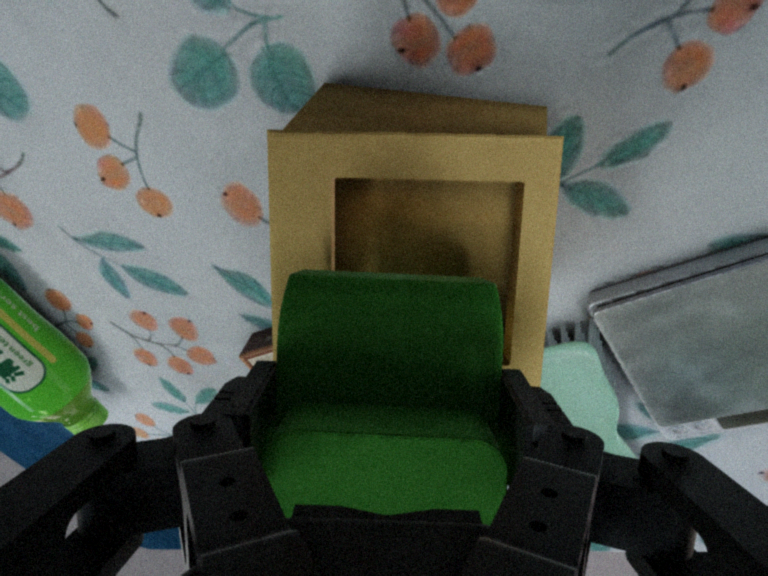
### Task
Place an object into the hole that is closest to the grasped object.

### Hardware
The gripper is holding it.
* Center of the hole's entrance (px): x=424, y=275
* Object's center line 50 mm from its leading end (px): x=387, y=409
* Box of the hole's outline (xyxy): [331, 177, 524, 365]
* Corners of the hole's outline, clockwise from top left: x=331, y=177, x=524, y=181, x=510, y=365, x=331, y=361
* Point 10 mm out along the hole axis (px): x=426, y=281
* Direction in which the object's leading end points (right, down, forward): [0.01, -0.09, 1.00]
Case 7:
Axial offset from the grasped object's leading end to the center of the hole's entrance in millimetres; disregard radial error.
Hard to tell when looking along the axis: about 6 to 26 mm. A look from the side would help.
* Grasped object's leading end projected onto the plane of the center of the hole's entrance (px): x=388, y=352
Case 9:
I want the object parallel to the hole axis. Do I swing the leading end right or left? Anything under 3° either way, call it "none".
none
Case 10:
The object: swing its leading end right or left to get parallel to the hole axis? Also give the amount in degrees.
Right, 1°
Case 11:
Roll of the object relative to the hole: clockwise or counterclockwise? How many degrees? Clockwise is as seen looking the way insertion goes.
Clockwise, 1°
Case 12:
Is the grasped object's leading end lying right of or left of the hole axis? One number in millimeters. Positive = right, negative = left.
-15.8
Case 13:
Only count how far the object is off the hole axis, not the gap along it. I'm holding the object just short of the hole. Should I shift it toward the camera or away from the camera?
I should shift it toward the camera.
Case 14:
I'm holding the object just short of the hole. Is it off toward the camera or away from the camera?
It's off away from the camera.
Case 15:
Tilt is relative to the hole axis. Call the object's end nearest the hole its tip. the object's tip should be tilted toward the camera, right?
yes
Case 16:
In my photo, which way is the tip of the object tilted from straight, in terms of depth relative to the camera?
Away from the camera
